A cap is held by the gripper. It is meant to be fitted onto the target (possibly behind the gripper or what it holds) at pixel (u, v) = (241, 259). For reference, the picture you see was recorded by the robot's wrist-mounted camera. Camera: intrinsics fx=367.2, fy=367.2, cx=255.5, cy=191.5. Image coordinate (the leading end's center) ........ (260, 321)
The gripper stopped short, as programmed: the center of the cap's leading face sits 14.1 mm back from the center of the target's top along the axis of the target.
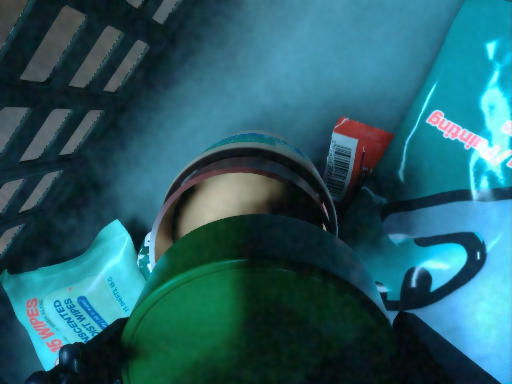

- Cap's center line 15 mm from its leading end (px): (258, 363)
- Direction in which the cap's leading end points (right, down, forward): [0.04, -0.36, 0.93]
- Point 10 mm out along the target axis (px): (238, 274)
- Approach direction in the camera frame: [0.06, -0.26, 0.96]
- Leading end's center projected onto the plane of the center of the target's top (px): (262, 294)
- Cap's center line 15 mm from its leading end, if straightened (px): (257, 358)
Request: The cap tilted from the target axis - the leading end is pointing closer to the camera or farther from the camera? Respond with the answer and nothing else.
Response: Closer
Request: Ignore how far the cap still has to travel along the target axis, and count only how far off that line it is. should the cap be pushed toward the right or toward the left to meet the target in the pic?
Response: toward the left
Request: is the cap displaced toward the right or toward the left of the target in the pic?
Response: toward the right
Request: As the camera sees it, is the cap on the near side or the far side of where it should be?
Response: the far side
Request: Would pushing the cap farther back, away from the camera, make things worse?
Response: Yes
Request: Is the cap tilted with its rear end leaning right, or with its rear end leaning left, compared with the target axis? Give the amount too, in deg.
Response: 1.9 degrees right
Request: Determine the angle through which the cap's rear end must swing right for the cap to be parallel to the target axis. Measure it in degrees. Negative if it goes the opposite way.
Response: -1.9
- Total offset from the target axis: 13.9 mm
